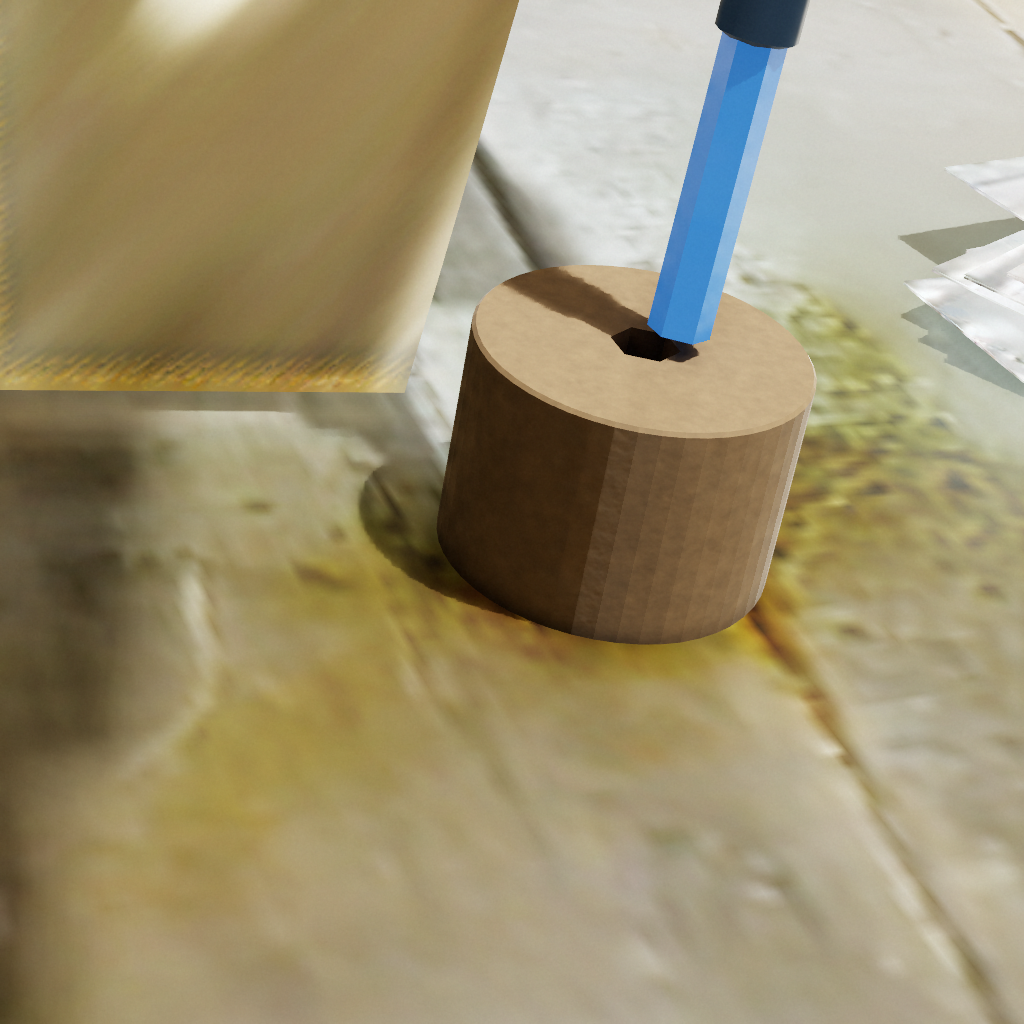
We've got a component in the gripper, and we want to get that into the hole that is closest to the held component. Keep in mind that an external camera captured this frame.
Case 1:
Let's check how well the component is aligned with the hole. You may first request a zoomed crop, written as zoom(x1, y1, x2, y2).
zoom(490, 120, 810, 440)
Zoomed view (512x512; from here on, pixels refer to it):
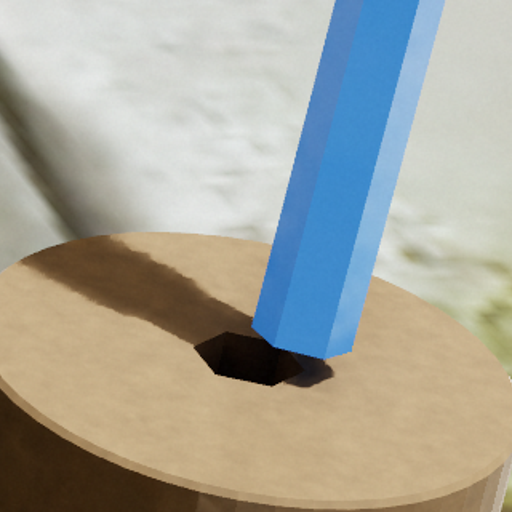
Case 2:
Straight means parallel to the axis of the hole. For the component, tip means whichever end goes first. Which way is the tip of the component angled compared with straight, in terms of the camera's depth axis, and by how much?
Toward the camera, 8°
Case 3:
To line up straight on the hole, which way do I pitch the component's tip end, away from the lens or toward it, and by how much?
Away from the lens, 8°
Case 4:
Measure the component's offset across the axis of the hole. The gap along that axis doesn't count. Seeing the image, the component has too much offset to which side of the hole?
The right
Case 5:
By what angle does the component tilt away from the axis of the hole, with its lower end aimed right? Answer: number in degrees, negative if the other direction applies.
-2
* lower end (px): [301, 339]
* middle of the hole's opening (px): [248, 358]
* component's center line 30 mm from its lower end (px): [383, 26]
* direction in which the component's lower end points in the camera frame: [-0.22, 0.89, 0.39]
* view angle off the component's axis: 72°
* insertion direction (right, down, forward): [-0.16, 0.84, 0.52]
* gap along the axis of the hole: 3 mm
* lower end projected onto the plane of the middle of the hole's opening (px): [295, 366]
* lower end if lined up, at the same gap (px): [254, 331]
